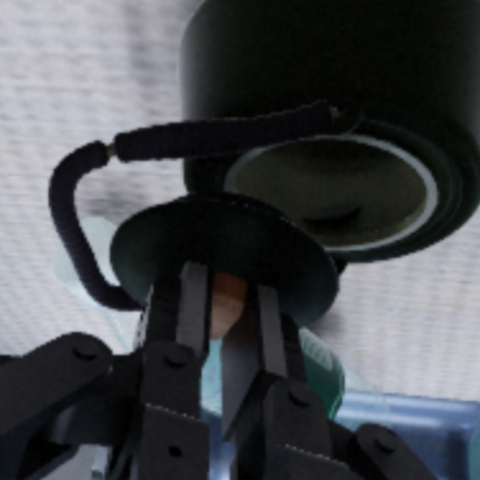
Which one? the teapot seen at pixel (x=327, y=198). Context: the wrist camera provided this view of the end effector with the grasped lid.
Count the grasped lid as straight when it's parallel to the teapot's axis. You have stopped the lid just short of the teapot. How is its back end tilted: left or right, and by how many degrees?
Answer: Left, 3°
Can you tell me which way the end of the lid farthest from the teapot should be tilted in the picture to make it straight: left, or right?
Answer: Right
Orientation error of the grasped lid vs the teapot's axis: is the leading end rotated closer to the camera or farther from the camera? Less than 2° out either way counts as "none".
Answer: farther
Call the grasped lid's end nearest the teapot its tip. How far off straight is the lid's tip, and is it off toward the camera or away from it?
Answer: 5°, away from the camera
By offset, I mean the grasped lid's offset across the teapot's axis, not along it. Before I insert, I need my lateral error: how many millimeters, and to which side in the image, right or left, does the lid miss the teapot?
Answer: 26.3 mm, left
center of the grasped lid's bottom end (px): [228, 239]
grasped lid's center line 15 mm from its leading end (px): [219, 285]
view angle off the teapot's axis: 56°
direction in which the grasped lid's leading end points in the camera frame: [0.20, -0.80, 0.57]
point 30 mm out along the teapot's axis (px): [322, 292]
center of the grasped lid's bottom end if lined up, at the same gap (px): [324, 251]
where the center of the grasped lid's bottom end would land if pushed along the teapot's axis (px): [235, 187]
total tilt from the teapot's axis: 5°
